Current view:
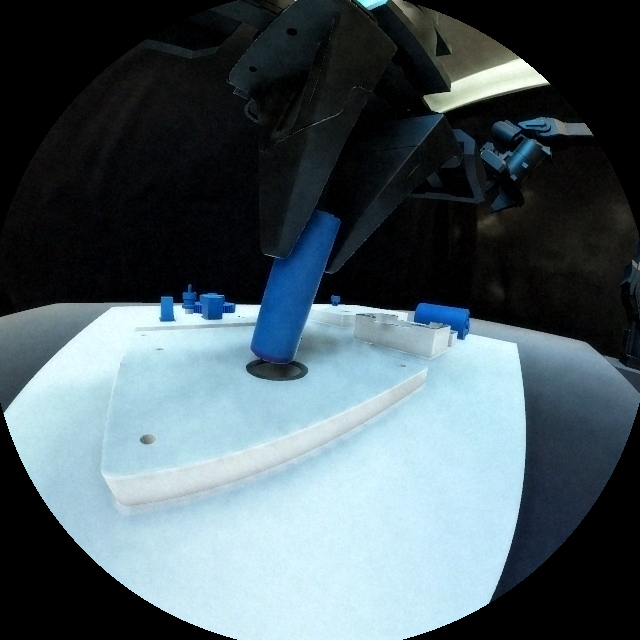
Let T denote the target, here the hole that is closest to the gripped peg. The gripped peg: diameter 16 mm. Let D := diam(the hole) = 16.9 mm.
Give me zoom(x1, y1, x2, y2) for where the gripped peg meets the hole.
zoom(170, 170, 420, 420)
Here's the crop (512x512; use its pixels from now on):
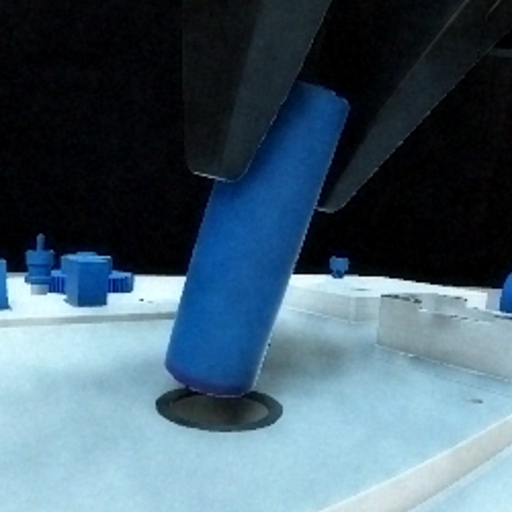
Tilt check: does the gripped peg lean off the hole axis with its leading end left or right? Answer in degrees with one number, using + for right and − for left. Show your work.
Leading end at (209, 373)
30 mm back along its center line: (261, 203)
If it were straight, that would be at (219, 195)
The difference has a component of 41.6 px right
At about 6.25 px/mm, that's 41.6 / 6.25 = 6.7 mm
Its back end leans asin(6.7 / 30) = 13° that way, so its leading end points left
=> -13
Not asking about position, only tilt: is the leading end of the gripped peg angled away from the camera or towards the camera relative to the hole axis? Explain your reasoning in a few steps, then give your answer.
If it were straight, the gripped peg would be seen about 73° from end-on
It's seen about 65° from end-on
Its back end leans 73 - 65 = 8° towards the camera, so its leading end points away from the camera
=> Away
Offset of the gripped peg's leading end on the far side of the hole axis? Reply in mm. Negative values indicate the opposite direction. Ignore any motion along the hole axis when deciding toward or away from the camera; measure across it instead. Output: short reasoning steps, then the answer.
Leading end at (209, 373), hole at (220, 405)
Gap along the axis ≈ 5.1 mm
Pushed straight in, it lands at (208, 401)
Its miss has a component of 3.8 px away from the camera
Scale that way ≈ 2.01 px/mm
Offset = 3.8 / 2.01 = 1.9 mm
=> 1.9
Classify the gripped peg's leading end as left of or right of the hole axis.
Left
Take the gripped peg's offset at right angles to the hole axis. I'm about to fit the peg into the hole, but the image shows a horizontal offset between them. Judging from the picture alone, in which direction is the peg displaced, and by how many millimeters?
Left, 2.1 mm.
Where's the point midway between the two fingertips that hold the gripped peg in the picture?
(260, 191)
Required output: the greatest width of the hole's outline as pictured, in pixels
100
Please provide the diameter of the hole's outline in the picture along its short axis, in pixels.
35
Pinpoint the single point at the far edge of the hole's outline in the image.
(220, 389)
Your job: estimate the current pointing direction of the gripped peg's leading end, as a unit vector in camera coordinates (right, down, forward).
[-0.32, 0.92, 0.24]
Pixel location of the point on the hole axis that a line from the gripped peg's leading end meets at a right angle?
(221, 377)
